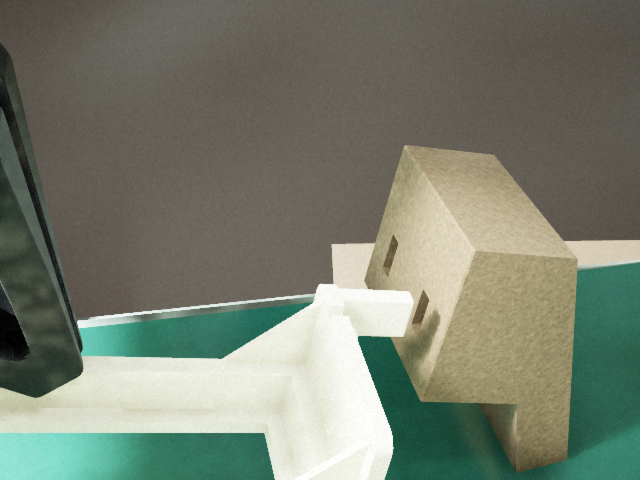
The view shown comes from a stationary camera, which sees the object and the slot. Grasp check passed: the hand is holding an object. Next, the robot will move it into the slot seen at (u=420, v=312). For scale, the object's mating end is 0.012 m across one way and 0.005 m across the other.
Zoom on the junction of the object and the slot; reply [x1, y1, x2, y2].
[230, 150, 560, 480]
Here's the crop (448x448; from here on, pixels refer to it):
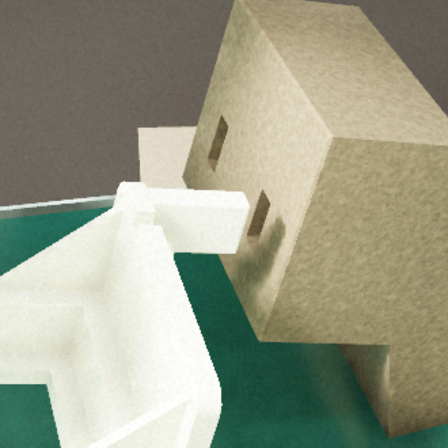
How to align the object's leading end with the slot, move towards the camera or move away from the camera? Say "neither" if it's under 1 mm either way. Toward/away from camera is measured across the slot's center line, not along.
Away
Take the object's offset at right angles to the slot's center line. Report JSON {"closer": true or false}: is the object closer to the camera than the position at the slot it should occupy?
{"closer": true}
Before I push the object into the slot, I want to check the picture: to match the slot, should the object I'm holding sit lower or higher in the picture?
higher
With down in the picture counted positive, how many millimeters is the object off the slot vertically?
0.7 mm
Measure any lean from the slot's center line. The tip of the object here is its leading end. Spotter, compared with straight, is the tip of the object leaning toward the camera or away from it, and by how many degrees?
Toward the camera, 2°
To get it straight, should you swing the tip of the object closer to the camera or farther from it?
farther
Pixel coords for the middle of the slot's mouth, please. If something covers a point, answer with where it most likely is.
(258, 220)
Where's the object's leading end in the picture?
(240, 223)
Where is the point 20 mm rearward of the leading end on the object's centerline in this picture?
(142, 219)
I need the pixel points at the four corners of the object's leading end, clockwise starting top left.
(244, 190), (251, 206), (236, 255), (229, 239)
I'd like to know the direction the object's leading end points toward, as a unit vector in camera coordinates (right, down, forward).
[0.96, 0.06, 0.28]
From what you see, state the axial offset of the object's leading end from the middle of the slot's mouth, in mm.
9.9
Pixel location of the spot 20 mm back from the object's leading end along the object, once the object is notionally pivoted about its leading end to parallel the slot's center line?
(143, 217)
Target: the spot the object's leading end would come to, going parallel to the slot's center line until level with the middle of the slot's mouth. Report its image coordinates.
(286, 225)
